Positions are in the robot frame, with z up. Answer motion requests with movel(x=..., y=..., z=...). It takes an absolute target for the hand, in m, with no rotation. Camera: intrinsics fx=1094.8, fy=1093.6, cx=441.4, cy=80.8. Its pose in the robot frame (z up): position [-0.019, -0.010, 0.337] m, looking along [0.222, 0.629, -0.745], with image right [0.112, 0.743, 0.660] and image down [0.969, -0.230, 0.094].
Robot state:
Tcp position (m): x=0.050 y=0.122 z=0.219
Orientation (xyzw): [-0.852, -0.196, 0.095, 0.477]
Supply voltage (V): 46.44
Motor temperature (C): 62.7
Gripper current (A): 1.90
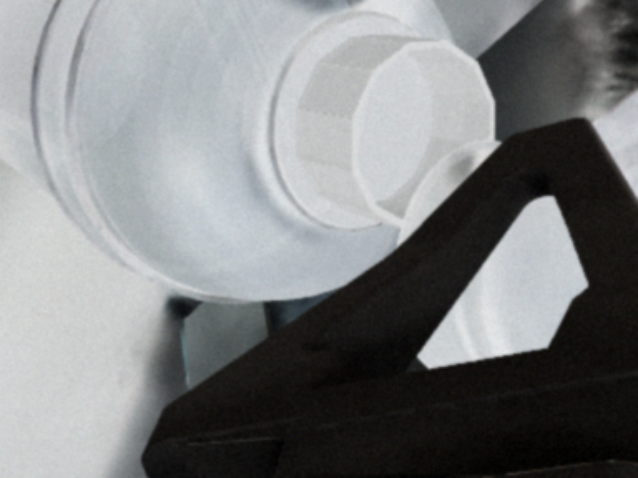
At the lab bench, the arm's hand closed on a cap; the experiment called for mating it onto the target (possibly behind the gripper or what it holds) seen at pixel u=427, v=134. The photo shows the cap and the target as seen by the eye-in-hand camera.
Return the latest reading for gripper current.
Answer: 1.90 A
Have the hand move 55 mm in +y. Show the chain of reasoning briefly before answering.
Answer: Now at x=0.050 y=0.122 z=0.219
Move by x=0.000 y=0.055 z=0.000
x: 0.050 + 0.000 = 0.050
y: 0.122 + 0.055 = 0.177
z: 0.219 + 0.000 = 0.219
Answer: movel(x=0.050, y=0.177, z=0.219)
